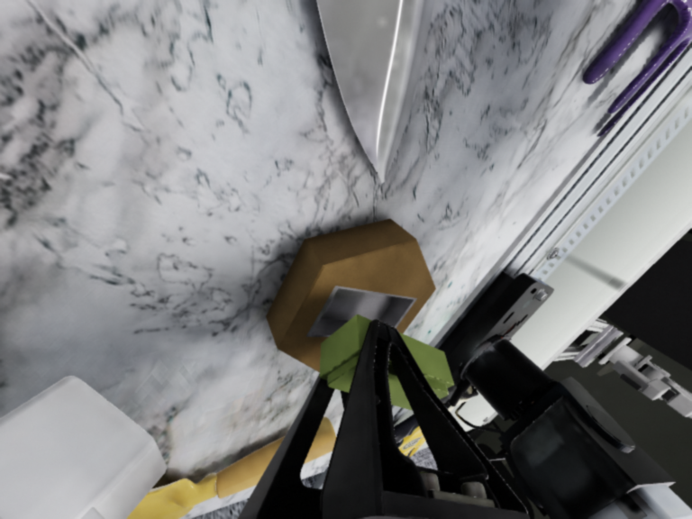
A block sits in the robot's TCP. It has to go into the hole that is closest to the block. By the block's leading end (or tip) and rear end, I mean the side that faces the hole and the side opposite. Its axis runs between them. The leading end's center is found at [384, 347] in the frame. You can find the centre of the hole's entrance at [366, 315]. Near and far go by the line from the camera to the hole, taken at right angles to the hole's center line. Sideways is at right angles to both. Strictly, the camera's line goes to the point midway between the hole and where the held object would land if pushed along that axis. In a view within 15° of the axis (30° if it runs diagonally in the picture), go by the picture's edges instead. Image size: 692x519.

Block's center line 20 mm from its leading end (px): [389, 383]
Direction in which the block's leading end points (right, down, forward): [-0.03, -0.68, 0.74]
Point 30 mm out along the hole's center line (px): [395, 354]
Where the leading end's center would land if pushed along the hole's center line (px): [363, 318]
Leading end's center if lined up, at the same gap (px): [388, 344]
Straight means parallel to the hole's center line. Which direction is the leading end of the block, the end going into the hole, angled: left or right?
right
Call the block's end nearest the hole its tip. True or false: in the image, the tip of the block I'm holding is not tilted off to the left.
True
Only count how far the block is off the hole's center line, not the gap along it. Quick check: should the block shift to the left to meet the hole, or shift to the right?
It should shift to the right.
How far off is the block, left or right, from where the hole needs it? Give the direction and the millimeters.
2.5 mm left
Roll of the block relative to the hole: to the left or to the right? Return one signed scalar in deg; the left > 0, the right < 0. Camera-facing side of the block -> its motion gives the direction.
-4
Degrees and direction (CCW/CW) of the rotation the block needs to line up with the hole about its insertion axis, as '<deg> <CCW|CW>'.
4 CCW
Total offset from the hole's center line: 0.0025 m
